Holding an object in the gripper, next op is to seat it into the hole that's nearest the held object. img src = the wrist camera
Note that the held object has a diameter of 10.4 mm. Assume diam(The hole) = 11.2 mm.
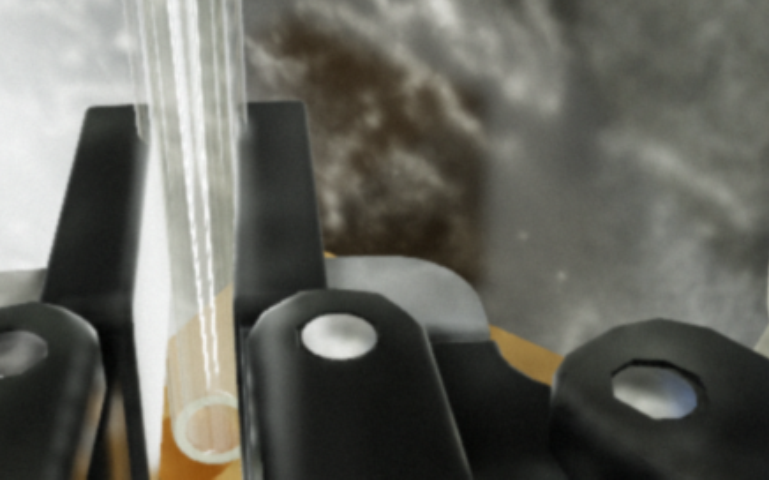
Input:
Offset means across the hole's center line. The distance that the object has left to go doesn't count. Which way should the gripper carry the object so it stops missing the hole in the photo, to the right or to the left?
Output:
It should carry it to the left.
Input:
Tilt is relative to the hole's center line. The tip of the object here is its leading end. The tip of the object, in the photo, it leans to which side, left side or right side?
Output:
left
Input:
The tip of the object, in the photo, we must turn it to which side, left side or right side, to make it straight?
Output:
right
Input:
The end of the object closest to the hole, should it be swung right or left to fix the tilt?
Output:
It should be swung right.
